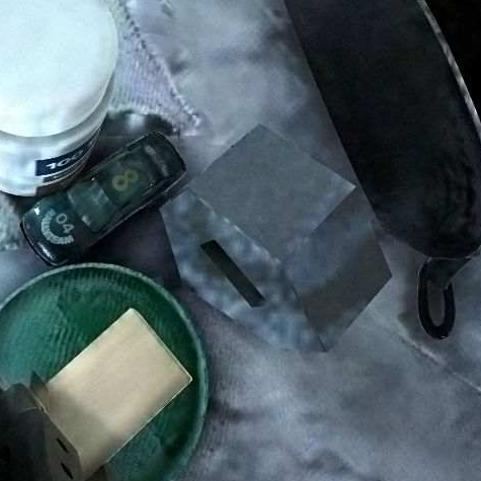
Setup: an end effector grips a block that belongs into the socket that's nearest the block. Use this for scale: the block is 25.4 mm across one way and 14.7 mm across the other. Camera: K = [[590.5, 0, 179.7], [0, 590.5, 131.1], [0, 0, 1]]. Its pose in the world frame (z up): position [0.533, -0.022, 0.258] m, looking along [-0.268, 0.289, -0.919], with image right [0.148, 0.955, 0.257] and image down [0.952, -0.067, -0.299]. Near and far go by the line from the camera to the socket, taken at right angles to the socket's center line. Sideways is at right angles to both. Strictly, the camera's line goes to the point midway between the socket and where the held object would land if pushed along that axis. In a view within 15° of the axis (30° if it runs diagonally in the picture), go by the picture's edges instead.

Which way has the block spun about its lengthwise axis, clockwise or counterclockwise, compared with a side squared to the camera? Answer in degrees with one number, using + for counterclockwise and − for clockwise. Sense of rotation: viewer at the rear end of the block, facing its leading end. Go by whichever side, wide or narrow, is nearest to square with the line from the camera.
5
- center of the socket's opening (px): (233, 274)
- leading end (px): (162, 343)
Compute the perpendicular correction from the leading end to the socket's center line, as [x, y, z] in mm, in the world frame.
[1.7, 1.1, -10.3]
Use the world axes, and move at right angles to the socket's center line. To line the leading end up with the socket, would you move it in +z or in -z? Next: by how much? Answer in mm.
10.3 mm -z
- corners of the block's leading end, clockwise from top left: (131, 306), (137, 311), (193, 379), (191, 380)
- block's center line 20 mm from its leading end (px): (108, 393)
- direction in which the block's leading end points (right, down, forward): [0.75, -0.63, 0.20]
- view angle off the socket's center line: 72 deg
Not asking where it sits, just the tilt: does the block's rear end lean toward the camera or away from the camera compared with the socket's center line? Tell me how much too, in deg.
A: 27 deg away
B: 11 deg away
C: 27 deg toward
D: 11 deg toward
B
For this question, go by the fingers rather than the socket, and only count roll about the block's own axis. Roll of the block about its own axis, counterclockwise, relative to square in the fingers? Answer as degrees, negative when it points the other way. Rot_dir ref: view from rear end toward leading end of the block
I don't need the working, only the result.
19
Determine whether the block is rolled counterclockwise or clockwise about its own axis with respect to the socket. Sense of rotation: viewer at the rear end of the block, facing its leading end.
counterclockwise
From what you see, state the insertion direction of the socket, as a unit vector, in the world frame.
[-0.55, 0.84, 0.00]
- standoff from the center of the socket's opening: 32.9 mm
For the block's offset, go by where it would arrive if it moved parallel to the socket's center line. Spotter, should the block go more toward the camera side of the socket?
No
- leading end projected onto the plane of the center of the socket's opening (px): (240, 266)
